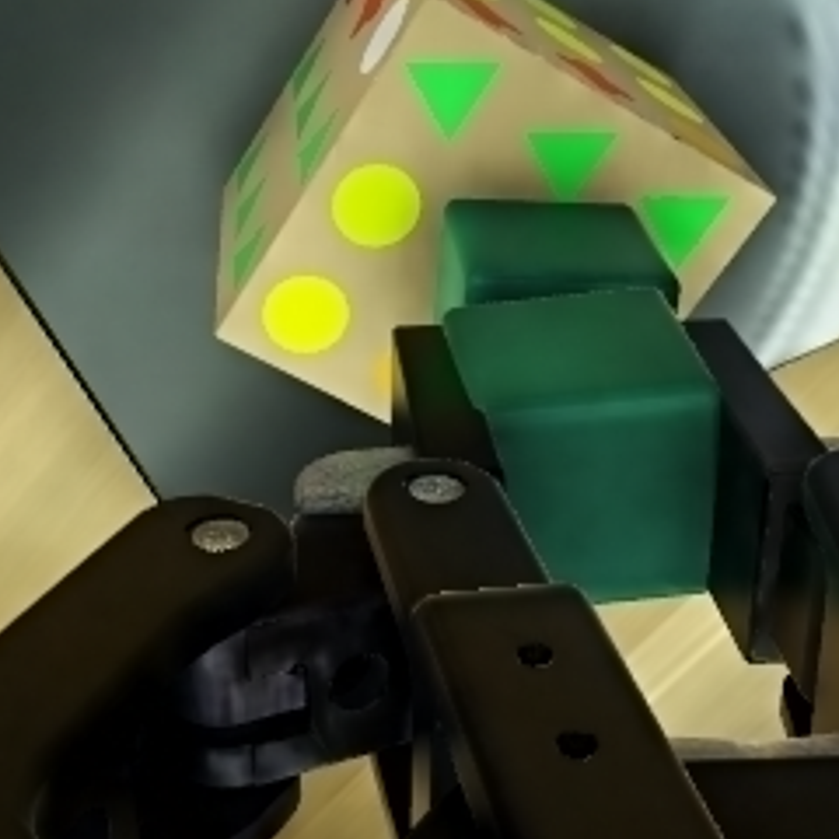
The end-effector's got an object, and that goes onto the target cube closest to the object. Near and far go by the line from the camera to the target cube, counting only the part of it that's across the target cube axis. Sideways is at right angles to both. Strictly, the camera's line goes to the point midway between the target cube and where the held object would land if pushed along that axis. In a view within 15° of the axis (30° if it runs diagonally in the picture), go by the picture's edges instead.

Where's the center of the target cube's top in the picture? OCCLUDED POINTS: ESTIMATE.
[564, 374]
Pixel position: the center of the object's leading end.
[553, 388]
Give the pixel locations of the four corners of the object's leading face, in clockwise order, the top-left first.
[438, 303], [660, 279], [661, 469], [452, 491]
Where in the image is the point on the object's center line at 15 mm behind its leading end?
[578, 455]
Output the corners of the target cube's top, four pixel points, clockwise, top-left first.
[470, 275], [685, 282], [653, 467], [450, 462]
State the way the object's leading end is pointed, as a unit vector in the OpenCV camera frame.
[-0.03, -0.40, 0.91]
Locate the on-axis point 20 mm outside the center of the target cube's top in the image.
[600, 464]
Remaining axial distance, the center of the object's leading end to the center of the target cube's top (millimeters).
2.9 mm
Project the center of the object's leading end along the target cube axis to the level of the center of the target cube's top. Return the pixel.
[549, 377]
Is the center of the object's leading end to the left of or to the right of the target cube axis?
left
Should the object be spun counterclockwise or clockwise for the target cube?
Clockwise
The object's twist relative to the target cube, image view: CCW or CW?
CCW
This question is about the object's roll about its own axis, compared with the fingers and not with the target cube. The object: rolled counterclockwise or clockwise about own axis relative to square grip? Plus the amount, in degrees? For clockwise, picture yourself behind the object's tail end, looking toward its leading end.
5 degrees counterclockwise
